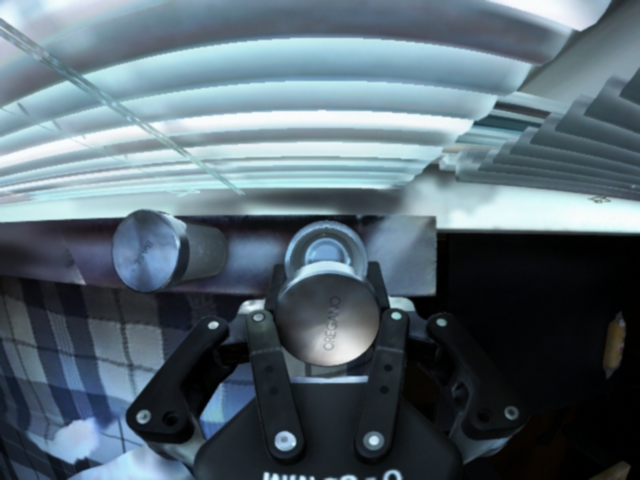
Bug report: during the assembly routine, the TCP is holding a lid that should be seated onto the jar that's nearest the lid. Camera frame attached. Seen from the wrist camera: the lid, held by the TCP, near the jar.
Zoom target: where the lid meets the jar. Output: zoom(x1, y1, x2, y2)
zoom(180, 130, 450, 400)
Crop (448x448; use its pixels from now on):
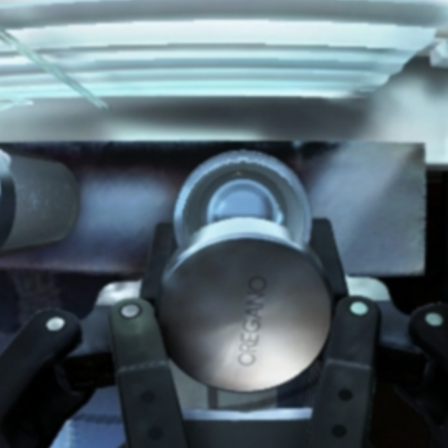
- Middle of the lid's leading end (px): [244, 297]
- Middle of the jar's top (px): [242, 222]
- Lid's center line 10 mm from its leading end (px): [244, 313]
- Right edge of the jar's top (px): [312, 222]
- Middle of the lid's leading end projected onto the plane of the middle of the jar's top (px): [244, 291]
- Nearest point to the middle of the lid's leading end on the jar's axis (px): [242, 224]

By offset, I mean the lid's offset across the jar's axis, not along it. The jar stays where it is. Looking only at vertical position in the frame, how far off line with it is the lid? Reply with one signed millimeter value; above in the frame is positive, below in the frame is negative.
-19.5 mm

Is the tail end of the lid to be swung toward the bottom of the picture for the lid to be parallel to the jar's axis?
No

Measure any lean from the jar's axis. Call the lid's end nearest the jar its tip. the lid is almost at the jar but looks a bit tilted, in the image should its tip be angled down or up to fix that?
its tip should be angled down.
